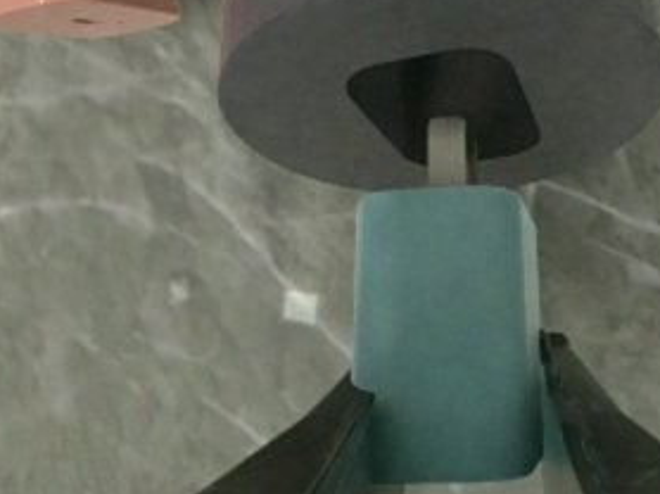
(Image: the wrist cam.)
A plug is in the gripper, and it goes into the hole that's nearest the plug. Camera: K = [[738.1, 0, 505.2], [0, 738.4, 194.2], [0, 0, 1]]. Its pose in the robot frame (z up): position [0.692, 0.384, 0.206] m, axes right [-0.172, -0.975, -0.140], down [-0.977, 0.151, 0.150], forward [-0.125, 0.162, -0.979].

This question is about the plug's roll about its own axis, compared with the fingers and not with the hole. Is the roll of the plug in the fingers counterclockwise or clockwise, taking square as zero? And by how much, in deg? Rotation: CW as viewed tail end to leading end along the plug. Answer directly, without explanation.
counterclockwise, 9°

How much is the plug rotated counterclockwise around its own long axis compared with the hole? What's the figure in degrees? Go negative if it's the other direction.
-5

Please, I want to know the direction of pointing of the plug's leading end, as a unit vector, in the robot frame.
[0.93, -0.09, -0.37]

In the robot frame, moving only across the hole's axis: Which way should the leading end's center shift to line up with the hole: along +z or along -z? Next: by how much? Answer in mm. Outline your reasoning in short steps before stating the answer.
Move right ≈ -0.2 mm, along [-0.12, -0.97, -0.21]
Move to the far side ≈ 0.1 mm, along [-0.46, 0.24, -0.85]
z: -0.2 × -0.21 + 0.1 × -0.85 = 0.0 mm
Final answer: 0.0 mm

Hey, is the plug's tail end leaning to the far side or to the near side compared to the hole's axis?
far side

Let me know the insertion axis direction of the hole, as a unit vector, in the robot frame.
[0.88, 0.00, -0.48]

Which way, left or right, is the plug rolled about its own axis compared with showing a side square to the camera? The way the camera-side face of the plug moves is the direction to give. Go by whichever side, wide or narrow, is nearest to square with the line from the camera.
left

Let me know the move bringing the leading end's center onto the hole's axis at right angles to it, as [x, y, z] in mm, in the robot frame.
[0.0, 0.2, -0.1]

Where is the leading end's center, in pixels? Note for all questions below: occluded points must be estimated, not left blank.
[453, 129]

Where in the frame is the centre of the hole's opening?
[452, 116]

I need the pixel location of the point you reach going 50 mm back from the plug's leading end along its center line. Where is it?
[456, 411]

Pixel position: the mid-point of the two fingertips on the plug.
[462, 314]

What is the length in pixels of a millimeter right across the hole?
5.4

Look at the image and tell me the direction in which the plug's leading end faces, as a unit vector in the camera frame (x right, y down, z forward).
[-0.02, -0.97, 0.23]

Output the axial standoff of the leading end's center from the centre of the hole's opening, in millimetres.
2.7 mm

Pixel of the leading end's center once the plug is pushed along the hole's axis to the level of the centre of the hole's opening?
[453, 116]
